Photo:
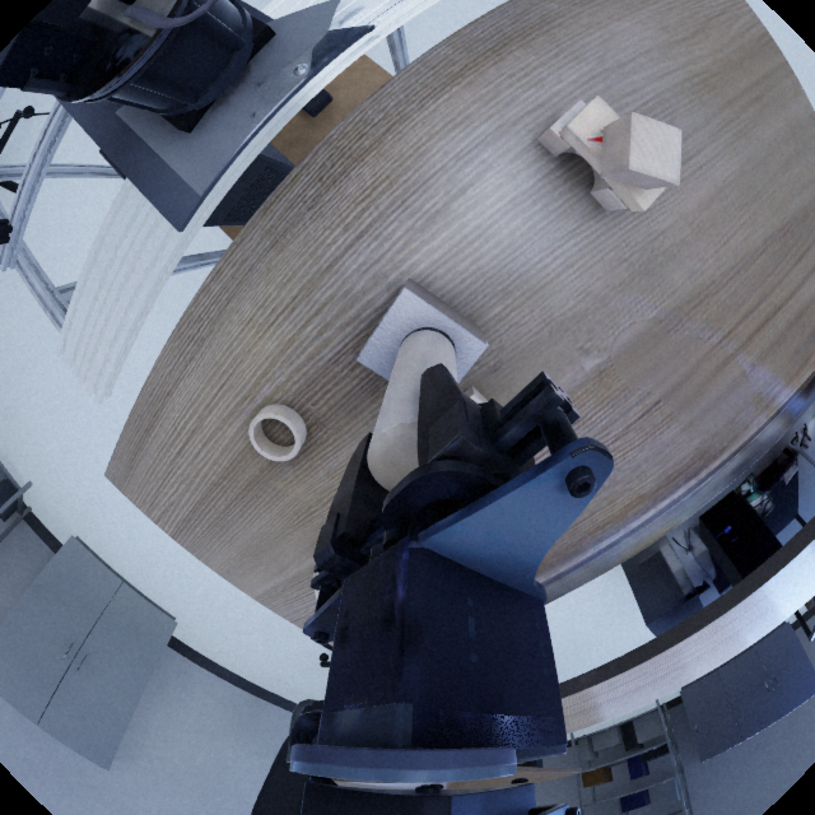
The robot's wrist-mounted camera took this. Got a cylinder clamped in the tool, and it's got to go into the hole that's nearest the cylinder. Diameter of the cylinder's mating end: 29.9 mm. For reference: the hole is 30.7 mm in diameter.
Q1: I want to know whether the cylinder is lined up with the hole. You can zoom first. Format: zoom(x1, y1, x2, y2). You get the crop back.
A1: zoom(310, 280, 530, 500)
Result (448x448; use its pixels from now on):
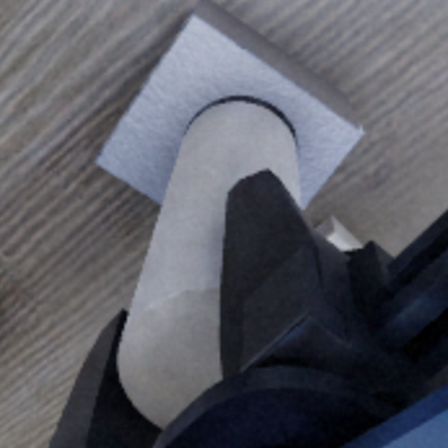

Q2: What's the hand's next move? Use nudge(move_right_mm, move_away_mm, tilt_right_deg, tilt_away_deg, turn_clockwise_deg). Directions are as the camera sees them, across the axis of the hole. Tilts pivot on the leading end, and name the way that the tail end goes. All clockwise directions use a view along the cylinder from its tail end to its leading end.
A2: nudge(0.3, -0.2, 1, -3, 0)

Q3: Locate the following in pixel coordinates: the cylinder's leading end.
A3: [238, 157]

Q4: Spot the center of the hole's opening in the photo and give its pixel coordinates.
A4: [240, 152]

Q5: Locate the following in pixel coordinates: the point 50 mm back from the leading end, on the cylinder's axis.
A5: [227, 249]

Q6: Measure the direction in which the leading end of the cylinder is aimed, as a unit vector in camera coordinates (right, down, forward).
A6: [0.09, -0.48, 0.87]

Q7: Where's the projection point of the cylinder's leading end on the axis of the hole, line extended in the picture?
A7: [239, 156]

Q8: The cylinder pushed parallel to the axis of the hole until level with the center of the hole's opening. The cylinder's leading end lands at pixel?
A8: [238, 153]
